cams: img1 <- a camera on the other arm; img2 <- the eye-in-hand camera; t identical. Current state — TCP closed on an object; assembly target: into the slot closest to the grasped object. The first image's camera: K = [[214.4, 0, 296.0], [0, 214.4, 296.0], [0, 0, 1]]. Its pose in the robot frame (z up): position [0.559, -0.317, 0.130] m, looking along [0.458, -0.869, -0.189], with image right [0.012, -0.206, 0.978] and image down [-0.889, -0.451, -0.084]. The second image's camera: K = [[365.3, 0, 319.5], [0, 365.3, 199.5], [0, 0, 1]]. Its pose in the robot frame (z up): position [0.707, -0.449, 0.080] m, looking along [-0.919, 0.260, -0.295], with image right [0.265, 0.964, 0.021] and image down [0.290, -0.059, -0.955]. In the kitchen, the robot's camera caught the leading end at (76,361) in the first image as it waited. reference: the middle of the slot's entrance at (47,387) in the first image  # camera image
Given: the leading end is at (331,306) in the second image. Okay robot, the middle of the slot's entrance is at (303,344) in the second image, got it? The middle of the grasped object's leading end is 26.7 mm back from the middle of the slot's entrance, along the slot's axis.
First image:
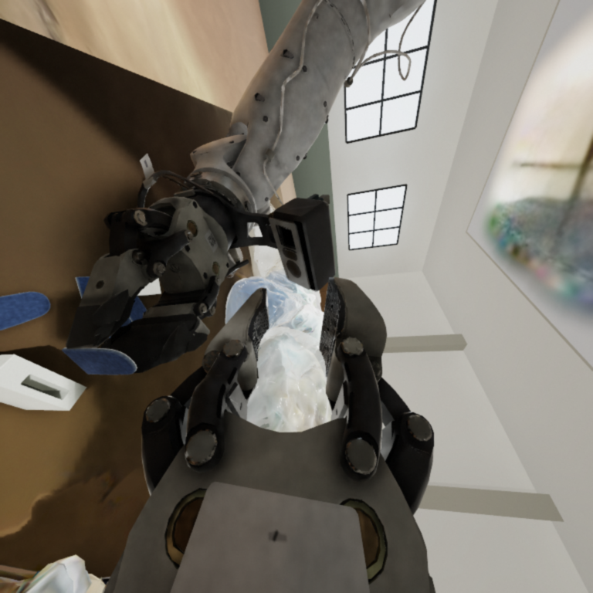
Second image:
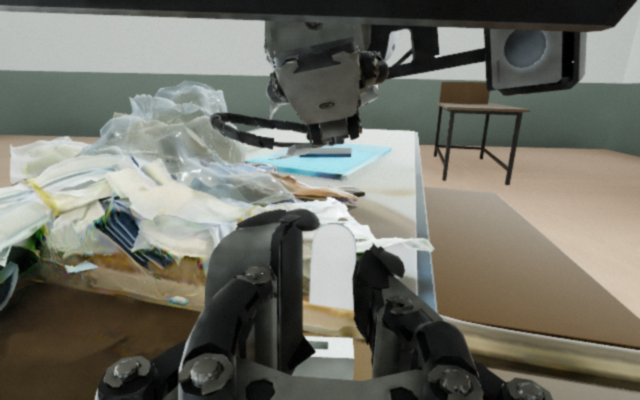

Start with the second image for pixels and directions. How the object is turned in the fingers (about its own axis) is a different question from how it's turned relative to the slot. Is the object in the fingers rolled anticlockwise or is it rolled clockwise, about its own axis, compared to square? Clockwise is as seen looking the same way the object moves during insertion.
Clockwise
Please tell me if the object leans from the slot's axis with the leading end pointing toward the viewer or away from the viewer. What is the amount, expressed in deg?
Toward, 3°
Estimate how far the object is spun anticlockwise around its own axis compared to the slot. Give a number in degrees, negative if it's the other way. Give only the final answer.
-12
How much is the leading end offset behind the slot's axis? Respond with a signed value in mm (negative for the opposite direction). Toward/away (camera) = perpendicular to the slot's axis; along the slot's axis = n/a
-9
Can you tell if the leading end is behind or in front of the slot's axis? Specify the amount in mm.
In front, 9 mm
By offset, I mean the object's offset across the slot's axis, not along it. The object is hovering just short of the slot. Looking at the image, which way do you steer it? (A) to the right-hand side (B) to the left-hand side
B
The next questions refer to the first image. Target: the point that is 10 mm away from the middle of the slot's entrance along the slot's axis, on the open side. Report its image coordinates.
(60,387)
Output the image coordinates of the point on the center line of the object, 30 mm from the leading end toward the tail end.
(121,362)
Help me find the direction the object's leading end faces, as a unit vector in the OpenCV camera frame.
[-0.97, 0.05, 0.22]
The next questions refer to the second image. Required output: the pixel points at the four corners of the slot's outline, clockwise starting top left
(279,339), (328,341), (328,349), (277,347)
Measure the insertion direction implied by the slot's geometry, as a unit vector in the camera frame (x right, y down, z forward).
[-0.02, 0.96, 0.30]
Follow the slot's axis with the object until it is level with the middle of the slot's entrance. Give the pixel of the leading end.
(329,359)
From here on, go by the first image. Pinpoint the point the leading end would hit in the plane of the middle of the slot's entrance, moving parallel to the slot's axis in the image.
(38,362)
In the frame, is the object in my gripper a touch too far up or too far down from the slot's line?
up
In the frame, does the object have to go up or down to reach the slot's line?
It has to go down in the frame.
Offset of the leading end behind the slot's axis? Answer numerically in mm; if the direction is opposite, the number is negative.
-7
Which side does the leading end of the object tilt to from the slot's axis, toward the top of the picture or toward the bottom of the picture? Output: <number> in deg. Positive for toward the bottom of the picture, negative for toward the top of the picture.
-2
